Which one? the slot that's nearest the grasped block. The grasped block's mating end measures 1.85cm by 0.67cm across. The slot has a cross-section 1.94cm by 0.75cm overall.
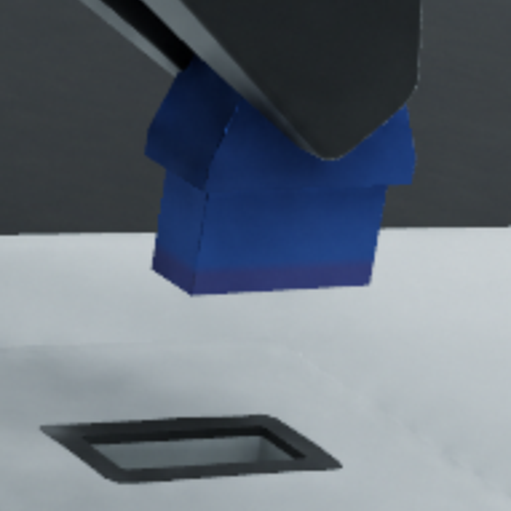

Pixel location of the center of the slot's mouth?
[194, 447]
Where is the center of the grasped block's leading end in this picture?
[261, 277]
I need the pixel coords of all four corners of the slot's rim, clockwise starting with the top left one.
[77, 435], [262, 426], [309, 459], [122, 470]
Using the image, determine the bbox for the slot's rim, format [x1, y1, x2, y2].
[77, 426, 309, 470]
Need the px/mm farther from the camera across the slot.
4.0
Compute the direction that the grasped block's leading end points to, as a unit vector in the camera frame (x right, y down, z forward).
[-0.17, 0.92, 0.35]
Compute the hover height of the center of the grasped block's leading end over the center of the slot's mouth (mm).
16.0
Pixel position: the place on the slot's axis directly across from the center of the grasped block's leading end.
[229, 274]
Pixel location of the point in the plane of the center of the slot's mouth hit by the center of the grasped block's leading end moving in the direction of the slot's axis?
[226, 449]
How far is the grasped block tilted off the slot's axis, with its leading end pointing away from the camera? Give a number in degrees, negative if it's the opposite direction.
1
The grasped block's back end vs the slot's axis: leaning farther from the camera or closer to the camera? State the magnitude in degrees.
1 degree closer
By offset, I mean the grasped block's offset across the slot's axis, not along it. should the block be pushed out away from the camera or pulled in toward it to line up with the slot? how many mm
pulled in toward the camera, 1.1 mm
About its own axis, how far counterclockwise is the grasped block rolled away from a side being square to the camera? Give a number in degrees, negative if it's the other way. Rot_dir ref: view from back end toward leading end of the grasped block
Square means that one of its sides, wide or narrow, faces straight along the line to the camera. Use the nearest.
36
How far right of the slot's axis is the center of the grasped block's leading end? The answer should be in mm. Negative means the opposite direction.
2.7
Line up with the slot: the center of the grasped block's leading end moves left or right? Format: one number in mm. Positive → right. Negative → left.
-2.7
